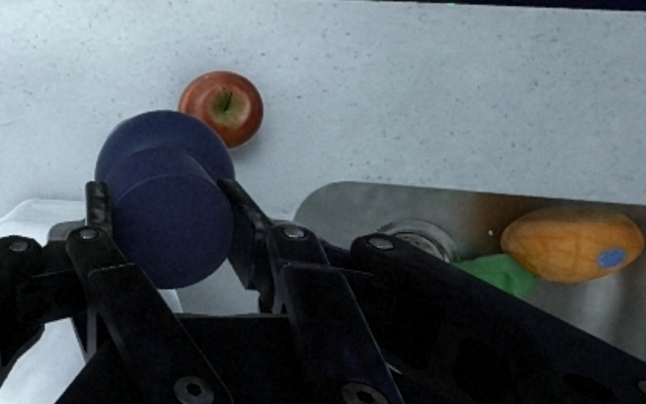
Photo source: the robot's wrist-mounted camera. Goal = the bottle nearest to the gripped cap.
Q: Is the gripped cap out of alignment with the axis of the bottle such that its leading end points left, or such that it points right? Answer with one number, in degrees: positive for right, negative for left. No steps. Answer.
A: -4.7

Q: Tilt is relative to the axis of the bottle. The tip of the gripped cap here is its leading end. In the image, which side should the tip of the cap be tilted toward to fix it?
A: Right

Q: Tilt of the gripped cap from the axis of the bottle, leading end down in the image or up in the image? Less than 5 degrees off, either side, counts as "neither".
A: Up
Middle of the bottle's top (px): (174, 191)
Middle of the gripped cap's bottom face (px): (155, 199)
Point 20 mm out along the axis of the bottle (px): (181, 199)

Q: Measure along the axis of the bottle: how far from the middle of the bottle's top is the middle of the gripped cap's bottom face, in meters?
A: Can't tell exactly when looking along the axis: about 0.0160 to 0.0370 m. A look from the side would settle it.
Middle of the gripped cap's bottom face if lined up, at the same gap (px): (183, 200)
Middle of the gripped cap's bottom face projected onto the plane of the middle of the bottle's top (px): (150, 190)
